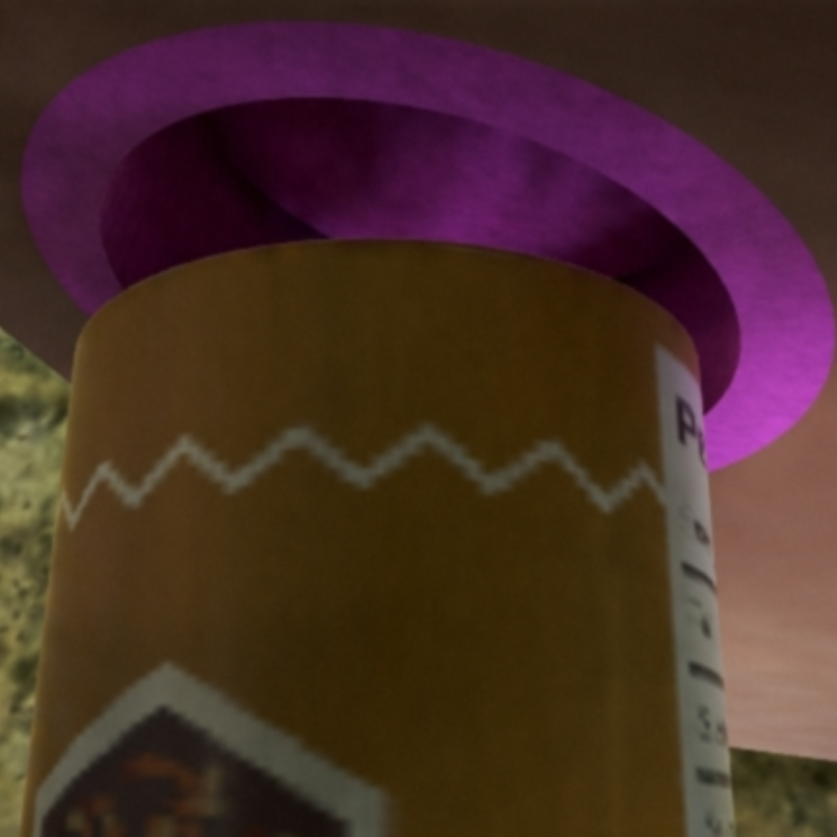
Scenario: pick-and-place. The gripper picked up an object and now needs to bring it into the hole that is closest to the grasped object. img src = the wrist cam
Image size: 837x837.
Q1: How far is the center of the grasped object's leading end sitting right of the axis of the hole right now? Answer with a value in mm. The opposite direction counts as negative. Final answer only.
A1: -0.5
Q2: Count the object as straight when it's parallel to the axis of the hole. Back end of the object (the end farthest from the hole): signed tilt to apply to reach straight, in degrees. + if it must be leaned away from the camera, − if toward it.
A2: -4°
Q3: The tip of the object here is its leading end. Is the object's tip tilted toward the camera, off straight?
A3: Yes.
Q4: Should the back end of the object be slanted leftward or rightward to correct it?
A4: It should be slanted leftward.
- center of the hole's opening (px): (407, 319)
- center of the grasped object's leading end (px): (384, 379)
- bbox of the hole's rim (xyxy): [101, 98, 738, 464]
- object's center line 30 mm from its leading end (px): (376, 772)
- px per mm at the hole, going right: 12.3
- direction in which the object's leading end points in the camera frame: [0.03, -0.94, 0.34]
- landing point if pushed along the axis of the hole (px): (400, 319)
